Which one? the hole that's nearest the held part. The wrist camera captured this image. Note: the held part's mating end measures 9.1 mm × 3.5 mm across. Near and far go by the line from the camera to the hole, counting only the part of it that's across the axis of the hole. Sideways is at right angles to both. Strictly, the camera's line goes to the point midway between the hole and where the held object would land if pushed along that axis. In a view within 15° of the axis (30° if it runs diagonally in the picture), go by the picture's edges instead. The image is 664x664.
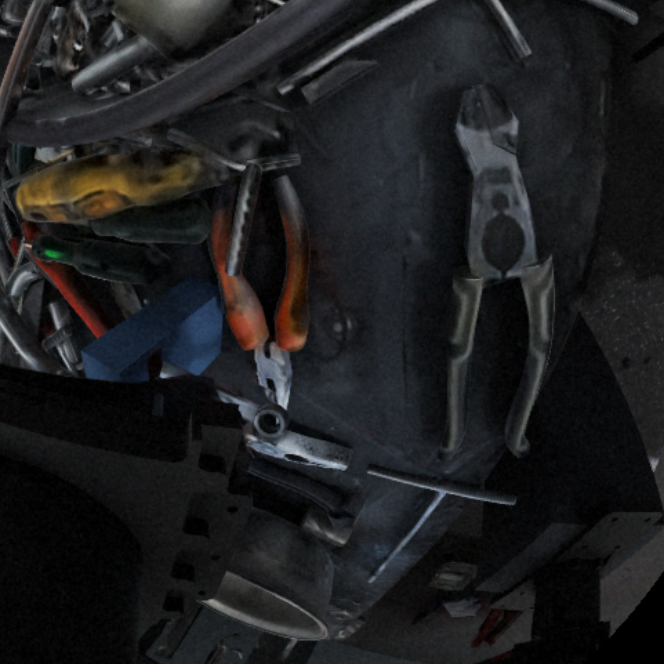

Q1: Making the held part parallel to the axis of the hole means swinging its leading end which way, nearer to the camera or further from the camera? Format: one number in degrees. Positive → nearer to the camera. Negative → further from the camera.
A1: -5

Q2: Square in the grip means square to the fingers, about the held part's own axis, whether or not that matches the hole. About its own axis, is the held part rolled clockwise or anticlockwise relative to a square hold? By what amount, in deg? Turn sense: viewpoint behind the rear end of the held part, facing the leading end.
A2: Unclear from this view: probably between 13° clockwise and 22° anticlockwise. A closer look or another angle would help.
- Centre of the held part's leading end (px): (163, 368)
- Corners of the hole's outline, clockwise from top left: (147, 359), (160, 349), (161, 371), (150, 382)

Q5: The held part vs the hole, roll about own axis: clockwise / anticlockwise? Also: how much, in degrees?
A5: Hard to tell from this view: probably between 26° clockwise and 9° anticlockwise. A closer look or another angle would help.
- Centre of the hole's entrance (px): (155, 366)
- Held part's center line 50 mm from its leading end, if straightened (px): (254, 410)
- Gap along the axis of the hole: 2.1 mm
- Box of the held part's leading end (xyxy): [159, 359, 167, 377]
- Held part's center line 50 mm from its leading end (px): (254, 413)

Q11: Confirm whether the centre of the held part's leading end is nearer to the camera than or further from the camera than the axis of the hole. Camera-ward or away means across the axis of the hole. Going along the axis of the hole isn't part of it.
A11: Further
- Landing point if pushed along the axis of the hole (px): (159, 366)
